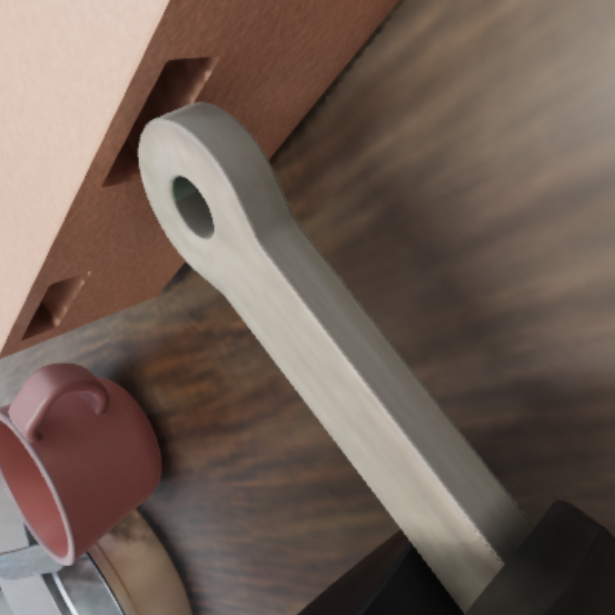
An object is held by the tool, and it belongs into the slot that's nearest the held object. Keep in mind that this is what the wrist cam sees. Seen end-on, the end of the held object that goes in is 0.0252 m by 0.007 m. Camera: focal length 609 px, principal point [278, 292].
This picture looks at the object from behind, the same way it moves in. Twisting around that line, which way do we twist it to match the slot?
Clockwise.

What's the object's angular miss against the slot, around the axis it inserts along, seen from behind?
15 degrees counterclockwise

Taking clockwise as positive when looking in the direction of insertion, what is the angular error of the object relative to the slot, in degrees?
-15°

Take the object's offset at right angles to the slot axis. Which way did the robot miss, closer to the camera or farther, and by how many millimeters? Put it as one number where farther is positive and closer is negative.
-2.5 mm

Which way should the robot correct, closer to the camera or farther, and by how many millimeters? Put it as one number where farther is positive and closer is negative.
+2.5 mm

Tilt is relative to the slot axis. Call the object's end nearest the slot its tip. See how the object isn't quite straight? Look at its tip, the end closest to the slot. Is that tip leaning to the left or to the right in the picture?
Left

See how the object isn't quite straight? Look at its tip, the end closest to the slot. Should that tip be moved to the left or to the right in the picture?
Right
